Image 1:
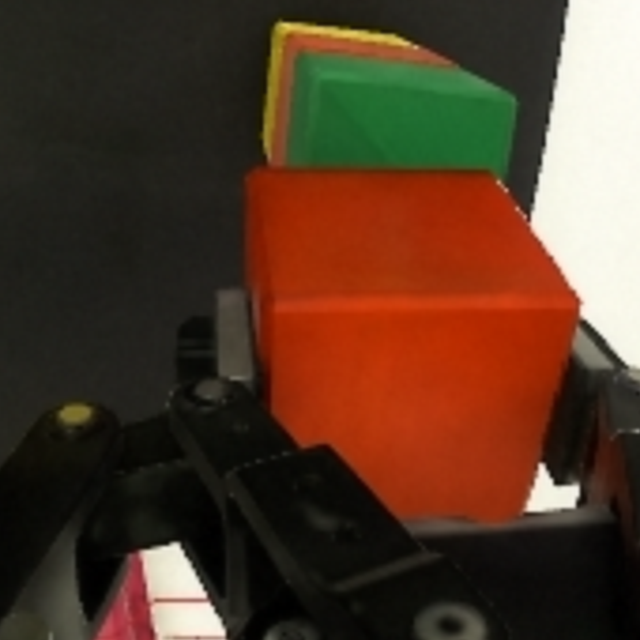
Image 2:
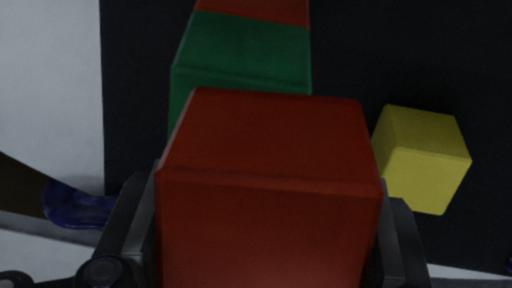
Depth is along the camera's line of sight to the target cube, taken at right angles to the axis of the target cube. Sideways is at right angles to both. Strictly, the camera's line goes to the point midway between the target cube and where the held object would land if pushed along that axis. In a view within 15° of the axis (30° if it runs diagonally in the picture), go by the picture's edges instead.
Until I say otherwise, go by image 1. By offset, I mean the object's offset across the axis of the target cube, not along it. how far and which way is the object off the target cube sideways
18.3 mm left
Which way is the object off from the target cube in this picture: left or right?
left
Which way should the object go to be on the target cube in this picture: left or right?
right
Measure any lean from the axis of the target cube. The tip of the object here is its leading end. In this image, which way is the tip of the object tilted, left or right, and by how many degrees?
Right, 5 degrees
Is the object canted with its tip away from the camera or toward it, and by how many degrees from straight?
Tip toward the camera, 8°
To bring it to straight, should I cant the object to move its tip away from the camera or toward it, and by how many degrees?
Tip away from the camera, 8°
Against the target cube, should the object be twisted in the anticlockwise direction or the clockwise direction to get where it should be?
clockwise
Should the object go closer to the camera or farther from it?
Closer
